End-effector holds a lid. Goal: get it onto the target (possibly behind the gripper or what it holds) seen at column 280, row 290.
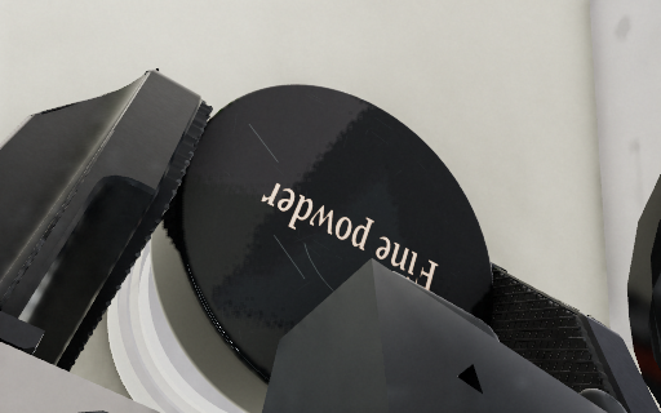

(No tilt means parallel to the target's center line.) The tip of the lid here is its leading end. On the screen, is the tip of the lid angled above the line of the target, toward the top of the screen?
No

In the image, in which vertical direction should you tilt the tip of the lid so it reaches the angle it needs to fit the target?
Up

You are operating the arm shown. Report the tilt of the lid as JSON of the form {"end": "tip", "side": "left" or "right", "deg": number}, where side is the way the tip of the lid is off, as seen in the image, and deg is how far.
{"end": "tip", "side": "left", "deg": 8}

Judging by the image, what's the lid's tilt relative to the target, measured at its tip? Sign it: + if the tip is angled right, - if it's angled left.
-8°
